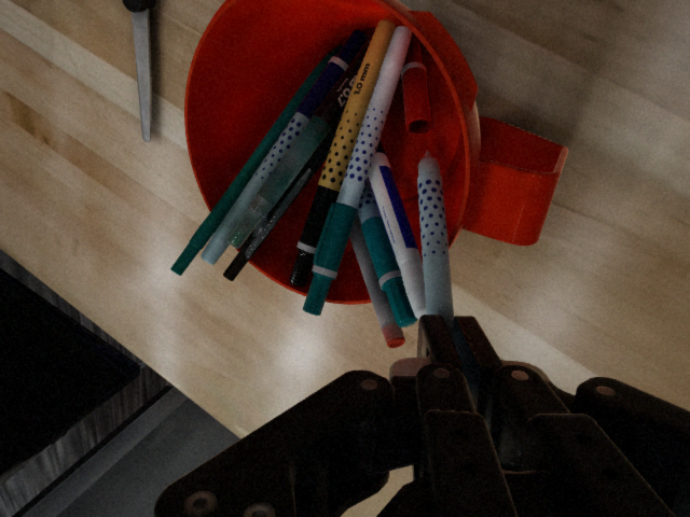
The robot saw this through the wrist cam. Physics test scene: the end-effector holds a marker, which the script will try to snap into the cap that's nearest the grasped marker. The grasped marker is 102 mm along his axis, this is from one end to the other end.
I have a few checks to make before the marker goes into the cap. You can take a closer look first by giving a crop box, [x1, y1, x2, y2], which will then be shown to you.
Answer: [360, 60, 510, 210]
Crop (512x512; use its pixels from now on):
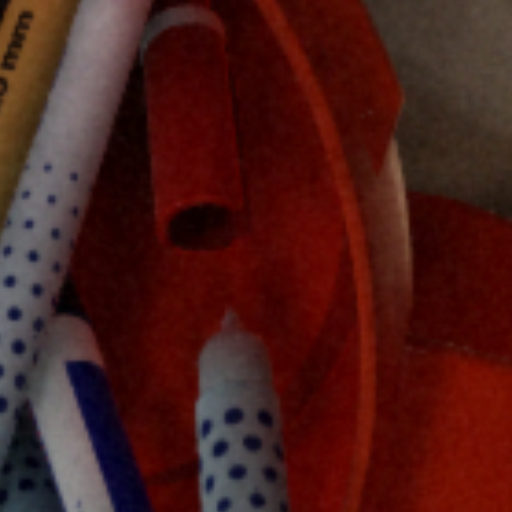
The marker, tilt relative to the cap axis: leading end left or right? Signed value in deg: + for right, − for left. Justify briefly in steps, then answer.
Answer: Leading end at (230,309)
20 mm back along its center line: (240,439)
If it were straight, that would be at (244,444)
The difference has a component of 3.7 px left
At about 8.55 px/mm, that's 3.7 / 8.55 = 0.4 mm
Its rear end leans asin(0.4 / 20) = 1° that way, so its leading end points right
Answer: 1
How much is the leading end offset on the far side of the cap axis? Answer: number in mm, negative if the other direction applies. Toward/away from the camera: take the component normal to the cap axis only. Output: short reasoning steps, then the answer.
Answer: Leading end at (230,309), cap at (202,228)
Gap along the axis ≈ 15.5 mm
Pushed straight in, it lands at (220,212)
Its miss has a component of 13.1 px towards the camera
Scale that way ≈ 5.14 px/mm
Offset = 13.1 / 5.14 = 2.5 mm
Answer: -2.5
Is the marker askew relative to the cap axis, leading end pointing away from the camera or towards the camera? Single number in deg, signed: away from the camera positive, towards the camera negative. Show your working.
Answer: If it were straight, the marker would be seen about 53° from end-on
It's seen about 49° from end-on
Its rear end leans 53 - 49 = 4° towards the camera, so its leading end points away from the camera
Answer: 4
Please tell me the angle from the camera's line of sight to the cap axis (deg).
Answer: 50
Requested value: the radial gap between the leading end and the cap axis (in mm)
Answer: 3.5
